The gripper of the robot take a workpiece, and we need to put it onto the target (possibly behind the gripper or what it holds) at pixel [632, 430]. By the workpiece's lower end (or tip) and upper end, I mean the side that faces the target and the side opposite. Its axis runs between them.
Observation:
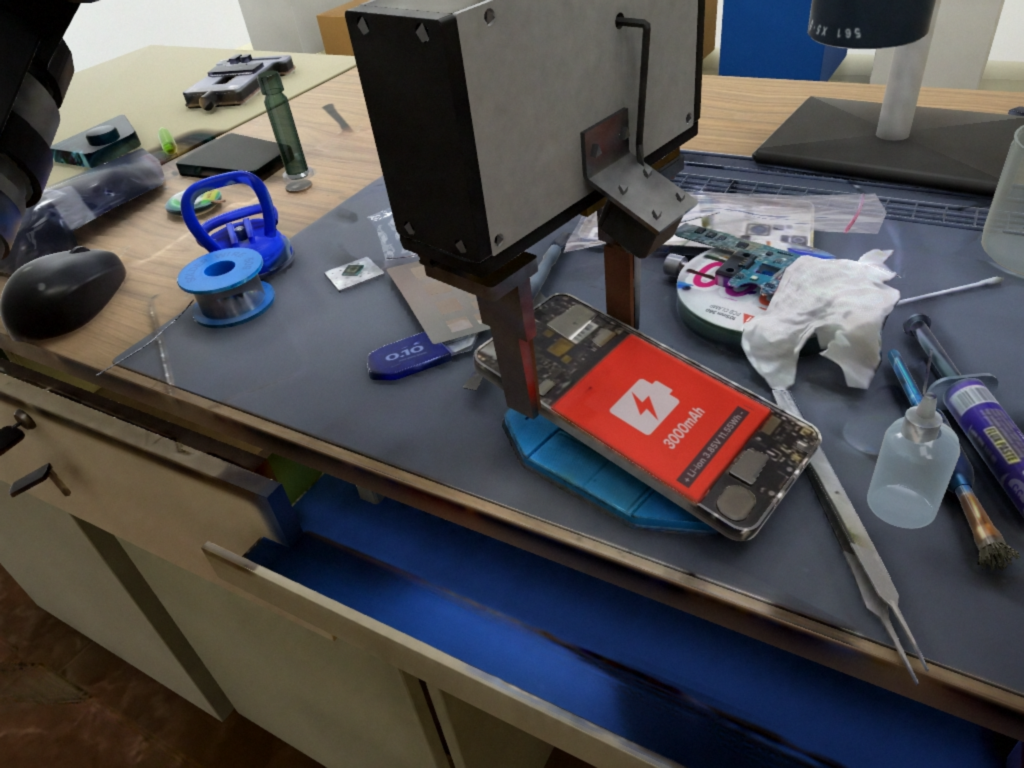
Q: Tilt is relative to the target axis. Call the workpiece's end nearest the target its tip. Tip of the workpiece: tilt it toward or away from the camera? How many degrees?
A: Toward, 7°
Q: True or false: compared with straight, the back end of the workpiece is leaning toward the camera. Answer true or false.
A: true
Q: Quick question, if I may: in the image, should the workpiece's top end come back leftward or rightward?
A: It should come back 8° leftward.
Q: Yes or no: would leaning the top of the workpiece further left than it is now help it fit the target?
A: yes
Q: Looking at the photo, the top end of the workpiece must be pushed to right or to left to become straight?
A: left
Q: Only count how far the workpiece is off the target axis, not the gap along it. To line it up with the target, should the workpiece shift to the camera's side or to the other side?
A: the other side
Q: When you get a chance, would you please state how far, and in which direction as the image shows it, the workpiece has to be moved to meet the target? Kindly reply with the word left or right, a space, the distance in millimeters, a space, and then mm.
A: left 2 mm
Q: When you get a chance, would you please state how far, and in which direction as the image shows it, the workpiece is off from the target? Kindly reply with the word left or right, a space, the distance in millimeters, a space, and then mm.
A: right 2 mm
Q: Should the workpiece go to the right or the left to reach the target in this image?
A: The left
